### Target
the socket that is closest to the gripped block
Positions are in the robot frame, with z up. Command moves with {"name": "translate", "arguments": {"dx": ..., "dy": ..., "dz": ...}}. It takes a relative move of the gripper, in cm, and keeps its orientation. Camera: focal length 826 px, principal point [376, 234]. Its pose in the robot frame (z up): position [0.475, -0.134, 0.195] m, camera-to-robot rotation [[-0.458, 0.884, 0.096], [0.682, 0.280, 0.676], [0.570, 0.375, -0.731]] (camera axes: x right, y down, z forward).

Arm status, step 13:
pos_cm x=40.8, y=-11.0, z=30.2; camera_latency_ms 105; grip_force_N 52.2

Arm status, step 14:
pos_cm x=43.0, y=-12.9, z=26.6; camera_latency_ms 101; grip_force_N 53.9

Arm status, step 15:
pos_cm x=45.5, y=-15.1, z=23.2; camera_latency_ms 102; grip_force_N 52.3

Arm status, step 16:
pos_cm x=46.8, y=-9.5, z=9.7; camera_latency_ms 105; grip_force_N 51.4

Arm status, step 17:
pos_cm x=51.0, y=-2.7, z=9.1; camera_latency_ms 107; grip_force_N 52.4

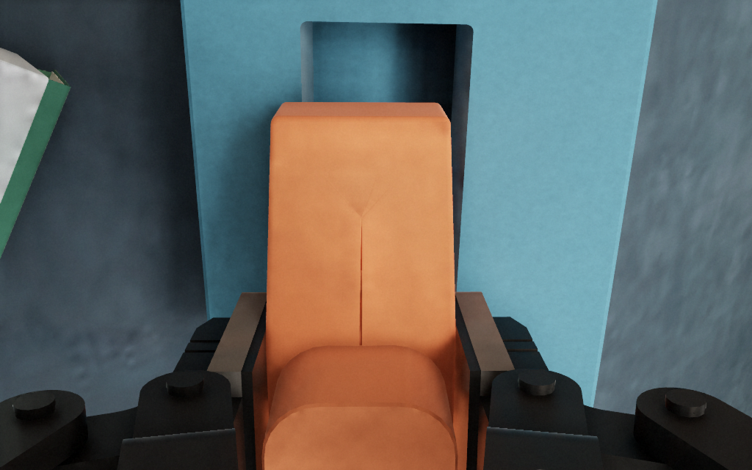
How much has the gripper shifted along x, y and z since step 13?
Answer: x=10.2, y=8.3, z=-21.1

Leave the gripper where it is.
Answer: {"name": "translate", "arguments": {"dx": 0.0, "dy": 0.0, "dz": 0.0}}

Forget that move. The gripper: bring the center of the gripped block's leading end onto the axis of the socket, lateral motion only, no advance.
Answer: {"name": "translate", "arguments": {"dx": -1.3, "dy": -0.4, "dz": 0.2}}
